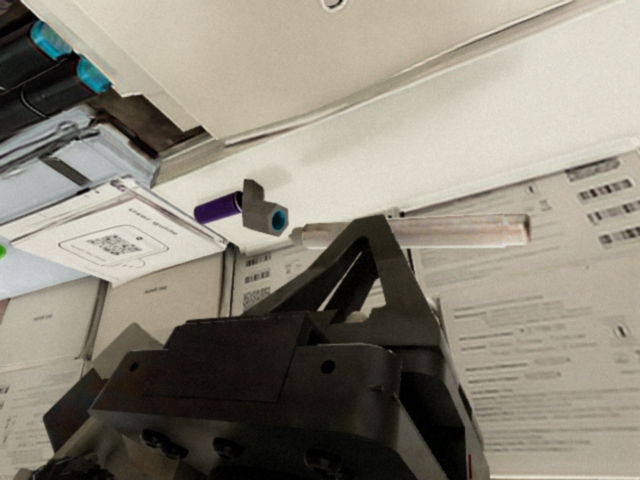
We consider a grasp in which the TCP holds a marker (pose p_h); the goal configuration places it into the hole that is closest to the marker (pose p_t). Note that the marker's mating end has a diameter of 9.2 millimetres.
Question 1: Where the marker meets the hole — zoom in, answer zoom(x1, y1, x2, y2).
zoom(260, 170, 390, 300)
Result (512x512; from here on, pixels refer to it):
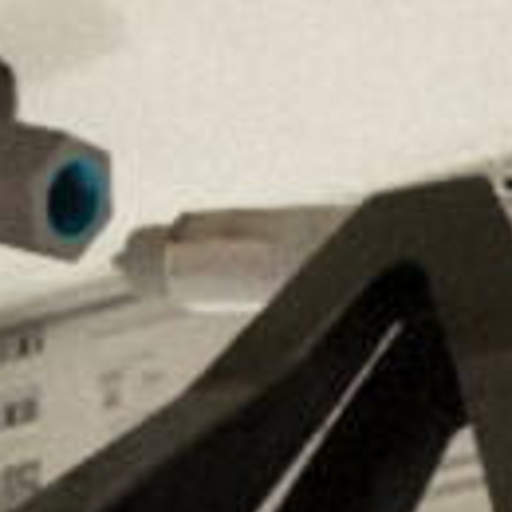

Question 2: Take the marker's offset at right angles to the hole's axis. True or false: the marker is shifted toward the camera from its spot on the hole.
True

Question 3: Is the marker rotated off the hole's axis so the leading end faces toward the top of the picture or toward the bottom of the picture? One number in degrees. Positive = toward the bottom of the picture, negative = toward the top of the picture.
12

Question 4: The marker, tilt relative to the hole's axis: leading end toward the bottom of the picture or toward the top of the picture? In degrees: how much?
12° down

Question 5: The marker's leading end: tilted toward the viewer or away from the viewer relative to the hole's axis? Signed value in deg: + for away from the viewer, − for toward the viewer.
3

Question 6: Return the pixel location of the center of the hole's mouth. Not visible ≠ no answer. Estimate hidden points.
(73, 199)

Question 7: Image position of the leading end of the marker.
(113, 262)

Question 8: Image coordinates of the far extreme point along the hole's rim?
(97, 205)

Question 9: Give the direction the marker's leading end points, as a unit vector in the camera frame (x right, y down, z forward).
[-0.82, 0.02, 0.57]

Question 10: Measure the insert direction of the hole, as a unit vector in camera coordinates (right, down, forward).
[-0.81, -0.20, 0.55]

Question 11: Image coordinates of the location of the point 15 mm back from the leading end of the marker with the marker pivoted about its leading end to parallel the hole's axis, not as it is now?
(206, 286)

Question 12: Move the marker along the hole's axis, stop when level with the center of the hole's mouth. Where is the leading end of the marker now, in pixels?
(50, 246)

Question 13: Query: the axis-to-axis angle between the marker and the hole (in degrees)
13
